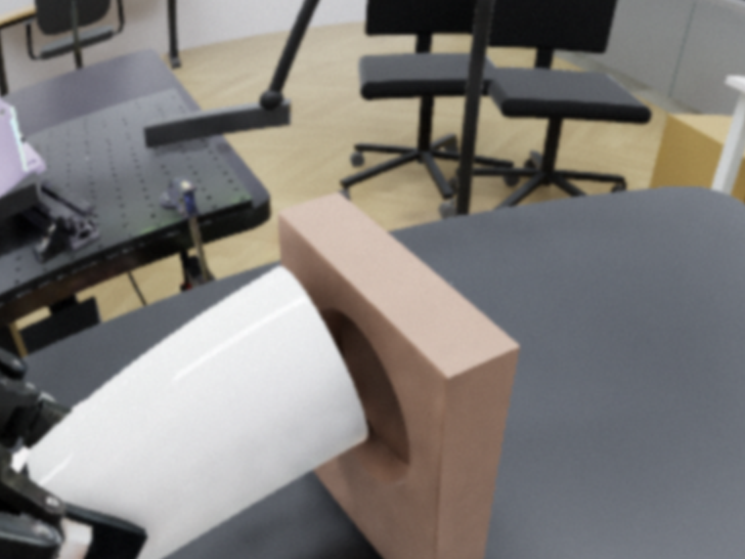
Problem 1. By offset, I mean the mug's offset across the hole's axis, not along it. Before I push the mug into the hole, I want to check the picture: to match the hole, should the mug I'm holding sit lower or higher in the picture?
lower
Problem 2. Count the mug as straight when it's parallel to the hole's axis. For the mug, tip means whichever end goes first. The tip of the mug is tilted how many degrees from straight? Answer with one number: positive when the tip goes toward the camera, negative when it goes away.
+10°
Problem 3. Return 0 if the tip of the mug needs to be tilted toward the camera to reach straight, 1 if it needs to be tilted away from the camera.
1
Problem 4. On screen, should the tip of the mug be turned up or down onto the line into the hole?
down
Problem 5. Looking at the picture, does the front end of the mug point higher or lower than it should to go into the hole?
higher
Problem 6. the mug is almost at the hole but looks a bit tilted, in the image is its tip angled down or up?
its tip is angled up.
